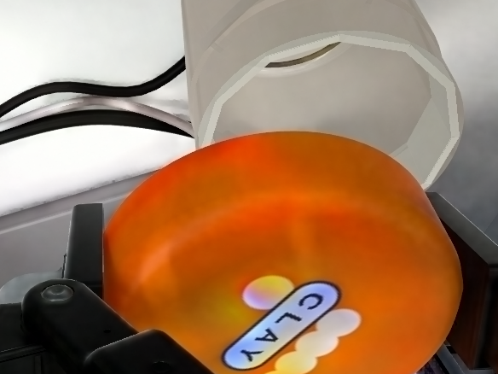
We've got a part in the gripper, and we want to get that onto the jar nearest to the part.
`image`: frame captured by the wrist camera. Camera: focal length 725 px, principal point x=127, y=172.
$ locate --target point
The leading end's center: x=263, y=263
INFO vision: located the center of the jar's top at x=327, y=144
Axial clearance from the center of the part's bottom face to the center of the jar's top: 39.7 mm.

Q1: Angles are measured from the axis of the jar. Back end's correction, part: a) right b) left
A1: b

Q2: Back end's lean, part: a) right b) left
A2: a

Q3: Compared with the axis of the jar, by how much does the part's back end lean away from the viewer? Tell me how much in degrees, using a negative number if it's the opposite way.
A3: -1

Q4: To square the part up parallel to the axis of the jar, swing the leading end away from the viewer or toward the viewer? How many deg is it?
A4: Toward, 1°
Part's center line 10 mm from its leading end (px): x=272, y=299
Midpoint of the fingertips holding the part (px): x=247, y=221
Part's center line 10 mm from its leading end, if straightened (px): x=269, y=300
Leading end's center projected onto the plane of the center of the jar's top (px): x=244, y=145
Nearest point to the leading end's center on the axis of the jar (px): x=362, y=263
